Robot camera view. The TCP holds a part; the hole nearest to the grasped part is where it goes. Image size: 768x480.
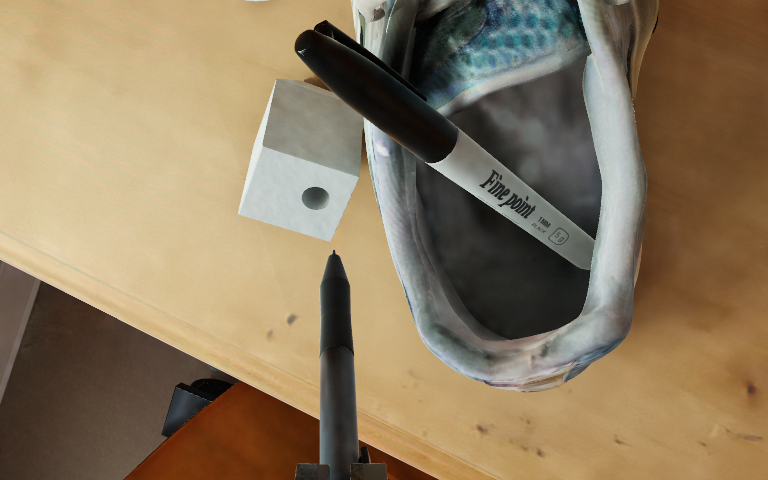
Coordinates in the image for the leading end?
(333, 250)
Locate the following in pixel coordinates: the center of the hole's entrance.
(315, 198)
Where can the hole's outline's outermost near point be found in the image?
(316, 186)
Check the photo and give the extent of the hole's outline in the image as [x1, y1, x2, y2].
[301, 186, 329, 209]
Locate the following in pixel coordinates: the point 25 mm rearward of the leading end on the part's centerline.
(336, 298)
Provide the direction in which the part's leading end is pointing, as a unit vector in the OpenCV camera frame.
[-0.08, -0.54, 0.84]
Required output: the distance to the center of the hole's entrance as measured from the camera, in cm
28.1 cm
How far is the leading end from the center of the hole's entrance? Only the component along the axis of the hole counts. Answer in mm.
18.6 mm
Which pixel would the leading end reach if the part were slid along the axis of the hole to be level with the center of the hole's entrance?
(336, 213)
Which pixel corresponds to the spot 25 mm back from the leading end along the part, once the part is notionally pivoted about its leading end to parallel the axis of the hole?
(329, 305)
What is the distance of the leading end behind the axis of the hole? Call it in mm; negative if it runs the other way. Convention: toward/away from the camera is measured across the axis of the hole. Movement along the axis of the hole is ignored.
+5.3
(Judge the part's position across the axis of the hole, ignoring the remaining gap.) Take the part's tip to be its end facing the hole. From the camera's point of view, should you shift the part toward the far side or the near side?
The near side
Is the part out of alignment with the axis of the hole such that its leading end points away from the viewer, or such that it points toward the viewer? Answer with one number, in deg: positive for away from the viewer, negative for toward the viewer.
+6.4
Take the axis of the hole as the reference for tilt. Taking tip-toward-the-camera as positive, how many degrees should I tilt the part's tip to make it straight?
6.4 degrees
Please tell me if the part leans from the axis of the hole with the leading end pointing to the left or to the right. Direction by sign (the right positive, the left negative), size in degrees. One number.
-4.3
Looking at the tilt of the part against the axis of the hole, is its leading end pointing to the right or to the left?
Left
